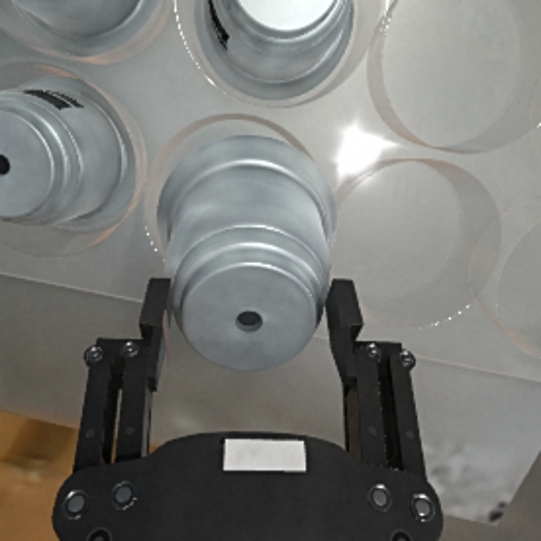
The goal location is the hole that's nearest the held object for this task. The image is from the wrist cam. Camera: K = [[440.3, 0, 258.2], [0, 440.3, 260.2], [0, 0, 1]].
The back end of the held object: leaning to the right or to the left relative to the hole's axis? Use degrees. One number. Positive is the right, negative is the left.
0

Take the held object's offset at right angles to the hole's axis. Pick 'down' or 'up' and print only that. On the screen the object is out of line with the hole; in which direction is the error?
down

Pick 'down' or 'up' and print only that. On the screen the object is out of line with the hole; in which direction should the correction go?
up

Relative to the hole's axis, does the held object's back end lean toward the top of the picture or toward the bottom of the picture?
down

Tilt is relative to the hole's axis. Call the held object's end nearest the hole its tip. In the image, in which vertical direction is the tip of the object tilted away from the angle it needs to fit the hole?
Up
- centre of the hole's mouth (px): (234, 208)
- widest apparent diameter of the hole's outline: 183 px
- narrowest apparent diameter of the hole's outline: 180 px
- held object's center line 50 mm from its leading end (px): (248, 274)
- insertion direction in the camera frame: [-0.02, -0.29, 0.96]
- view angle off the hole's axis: 10°
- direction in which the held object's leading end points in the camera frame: [-0.03, -0.50, 0.87]

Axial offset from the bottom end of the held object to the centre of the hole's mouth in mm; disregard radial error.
Can't tell exactly from nearly end-on: roughly 0 to 25 mm. A look from the side would settle it.
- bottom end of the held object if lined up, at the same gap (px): (233, 215)
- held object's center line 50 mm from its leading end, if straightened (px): (247, 249)
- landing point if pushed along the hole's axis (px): (247, 216)
